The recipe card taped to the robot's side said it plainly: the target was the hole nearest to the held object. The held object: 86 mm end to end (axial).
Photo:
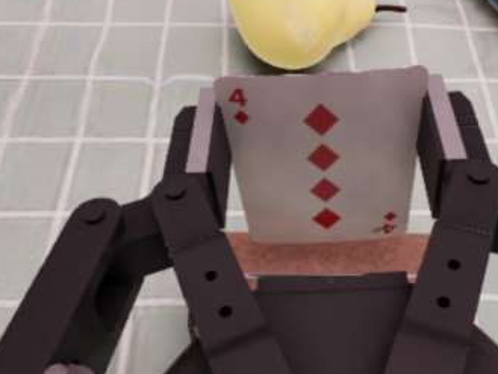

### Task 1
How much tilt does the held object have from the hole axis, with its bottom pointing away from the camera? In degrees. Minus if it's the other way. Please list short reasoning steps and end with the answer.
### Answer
If it were straight, the held object would be seen about 31° from end-on
It's seen about 30° from end-on
Its back end leans 31 - 30 = 1° toward the camera, so its bottom points away from the camera
Answer: 1
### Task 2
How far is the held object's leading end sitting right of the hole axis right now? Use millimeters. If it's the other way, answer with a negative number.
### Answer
-1.2
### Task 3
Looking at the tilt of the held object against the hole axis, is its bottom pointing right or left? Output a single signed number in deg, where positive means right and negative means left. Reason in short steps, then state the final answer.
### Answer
Bottom at (328, 240)
50 mm back along its center line: (324, 157)
If it were straight, that would be at (343, 155)
The difference has a component of 18.3 px left
At about 3.31 px/mm, that's 18.3 / 3.31 = 5.5 mm
Its back end leans asin(5.5 / 50) = 6° that way, so its bottom points right
Answer: 6
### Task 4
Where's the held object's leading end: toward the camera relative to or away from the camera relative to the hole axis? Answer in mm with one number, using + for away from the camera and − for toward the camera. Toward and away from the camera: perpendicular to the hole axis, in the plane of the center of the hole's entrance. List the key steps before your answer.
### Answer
Bottom at (328, 240), hole at (325, 278)
Gap along the axis ≈ 15.6 mm
Pushed straight in, it lands at (325, 261)
Its miss has a component of 16.8 px away from the camera
Scale that way ≈ 2.34 px/mm
Offset = 16.8 / 2.34 = 7.2 mm
Answer: 7.2
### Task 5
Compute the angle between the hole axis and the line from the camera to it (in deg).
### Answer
28°
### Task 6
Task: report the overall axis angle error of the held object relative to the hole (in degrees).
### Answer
7°
